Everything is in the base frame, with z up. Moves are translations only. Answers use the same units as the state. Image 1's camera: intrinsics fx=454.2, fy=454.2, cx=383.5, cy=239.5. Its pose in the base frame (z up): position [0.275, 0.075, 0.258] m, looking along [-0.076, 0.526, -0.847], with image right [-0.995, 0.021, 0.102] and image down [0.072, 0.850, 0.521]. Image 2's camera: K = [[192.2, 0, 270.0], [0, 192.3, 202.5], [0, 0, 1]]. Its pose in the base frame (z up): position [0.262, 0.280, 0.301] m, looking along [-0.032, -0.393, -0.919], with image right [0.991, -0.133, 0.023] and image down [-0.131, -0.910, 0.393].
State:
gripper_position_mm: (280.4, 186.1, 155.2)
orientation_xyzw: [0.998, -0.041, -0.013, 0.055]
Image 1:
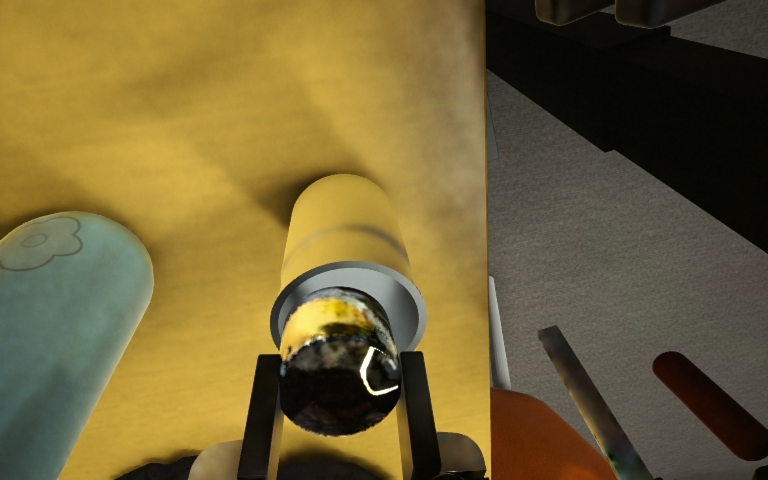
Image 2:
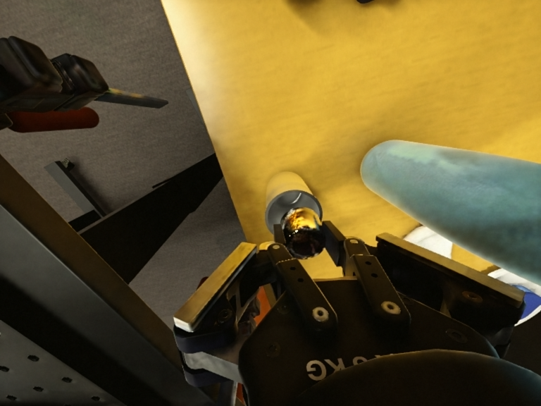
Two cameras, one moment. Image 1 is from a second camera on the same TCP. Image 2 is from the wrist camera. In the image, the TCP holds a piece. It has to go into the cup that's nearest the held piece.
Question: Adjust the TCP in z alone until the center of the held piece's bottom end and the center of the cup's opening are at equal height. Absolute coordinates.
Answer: (280.4, 186.1, 147.5)
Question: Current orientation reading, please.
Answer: [0.998, -0.041, -0.013, 0.055]
